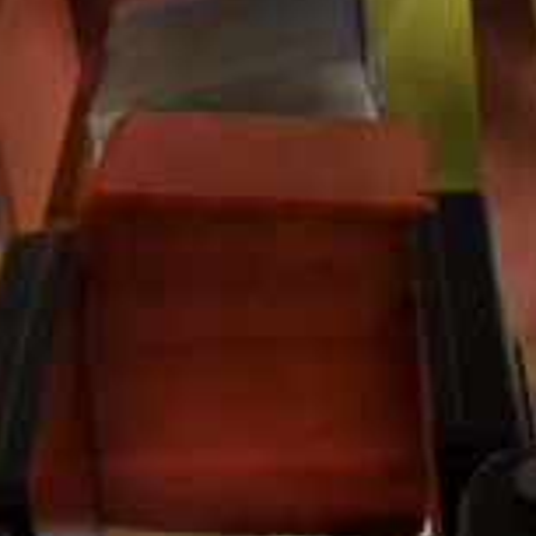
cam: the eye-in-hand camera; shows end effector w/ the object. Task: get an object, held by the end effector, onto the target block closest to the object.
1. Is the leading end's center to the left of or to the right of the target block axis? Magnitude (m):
right, 0.003 m
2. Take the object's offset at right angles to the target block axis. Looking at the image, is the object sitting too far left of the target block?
No
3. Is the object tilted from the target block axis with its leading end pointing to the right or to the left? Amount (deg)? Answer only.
right, 1 deg
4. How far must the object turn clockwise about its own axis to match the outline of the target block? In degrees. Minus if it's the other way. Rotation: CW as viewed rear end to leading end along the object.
-13
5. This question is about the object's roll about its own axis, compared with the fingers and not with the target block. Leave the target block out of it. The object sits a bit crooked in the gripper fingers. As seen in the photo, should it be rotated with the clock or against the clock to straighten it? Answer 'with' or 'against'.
against
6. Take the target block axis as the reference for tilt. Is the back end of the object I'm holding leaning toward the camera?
Yes.
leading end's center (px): (266, 261)
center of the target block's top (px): (241, 164)
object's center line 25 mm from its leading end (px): (257, 357)
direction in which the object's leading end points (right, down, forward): [0.03, -0.20, 0.98]
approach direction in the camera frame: [0.01, -0.40, 0.92]
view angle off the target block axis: 28 deg
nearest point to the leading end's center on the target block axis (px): (235, 260)
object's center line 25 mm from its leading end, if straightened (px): (261, 413)
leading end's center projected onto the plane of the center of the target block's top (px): (269, 165)
